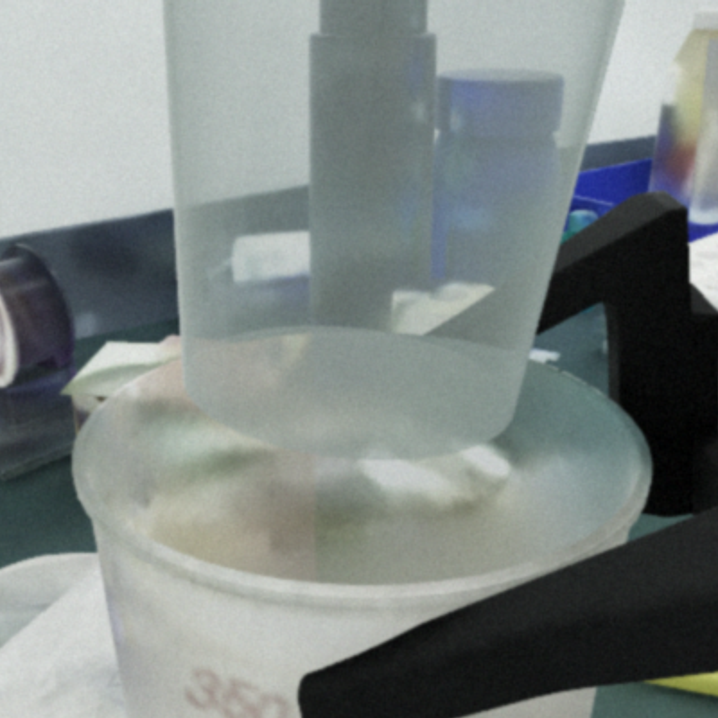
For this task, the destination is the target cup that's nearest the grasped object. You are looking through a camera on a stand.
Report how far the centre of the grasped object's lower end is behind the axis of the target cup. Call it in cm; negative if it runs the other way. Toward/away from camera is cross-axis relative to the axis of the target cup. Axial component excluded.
0.43
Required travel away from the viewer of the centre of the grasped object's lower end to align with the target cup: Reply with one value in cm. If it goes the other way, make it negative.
-0.43
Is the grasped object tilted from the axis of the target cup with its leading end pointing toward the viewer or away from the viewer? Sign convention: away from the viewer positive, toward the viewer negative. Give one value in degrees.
-1
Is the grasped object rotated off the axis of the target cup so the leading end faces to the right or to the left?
Left
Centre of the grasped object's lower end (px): (349, 382)
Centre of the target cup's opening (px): (360, 427)
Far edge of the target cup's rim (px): (359, 332)
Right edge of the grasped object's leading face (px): (513, 397)
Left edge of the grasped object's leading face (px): (184, 367)
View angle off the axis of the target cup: 63 deg
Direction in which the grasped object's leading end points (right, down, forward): [-0.09, 0.90, 0.44]
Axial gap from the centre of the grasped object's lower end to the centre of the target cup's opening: 0.58 cm
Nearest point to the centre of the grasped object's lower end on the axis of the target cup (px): (360, 394)
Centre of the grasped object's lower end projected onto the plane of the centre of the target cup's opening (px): (349, 415)
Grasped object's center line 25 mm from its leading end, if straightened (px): (349, 225)
